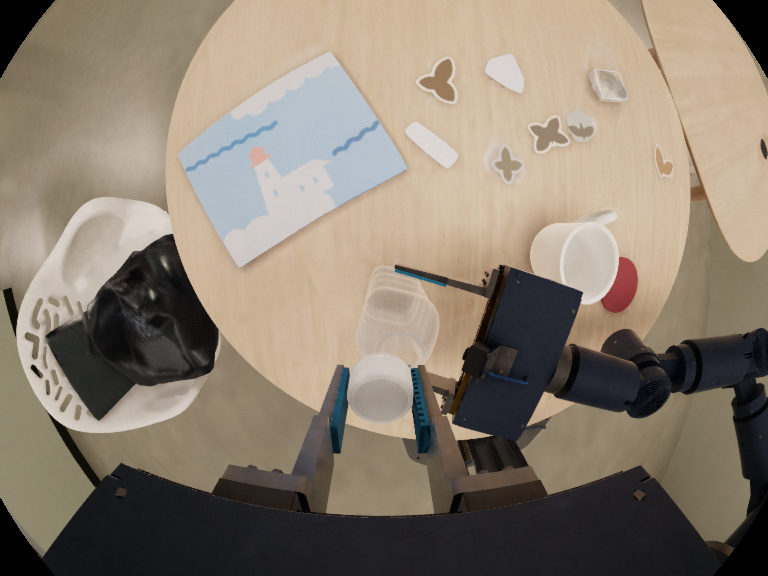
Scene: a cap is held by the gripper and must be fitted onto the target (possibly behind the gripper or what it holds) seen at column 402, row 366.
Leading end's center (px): (380, 376)
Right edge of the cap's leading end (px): (410, 374)
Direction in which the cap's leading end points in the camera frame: [-0.01, -0.29, 0.96]
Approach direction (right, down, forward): [0.00, -0.21, 0.98]
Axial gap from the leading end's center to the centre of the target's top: 21.3 mm
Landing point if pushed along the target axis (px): (381, 359)
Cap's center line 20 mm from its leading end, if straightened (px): (380, 396)

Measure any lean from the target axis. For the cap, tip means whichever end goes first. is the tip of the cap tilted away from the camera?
no

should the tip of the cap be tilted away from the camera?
yes

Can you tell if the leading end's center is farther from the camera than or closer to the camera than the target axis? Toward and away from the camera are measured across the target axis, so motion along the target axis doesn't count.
Closer

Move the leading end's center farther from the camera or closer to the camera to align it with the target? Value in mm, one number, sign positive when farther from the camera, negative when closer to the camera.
5.4
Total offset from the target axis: 13.7 mm
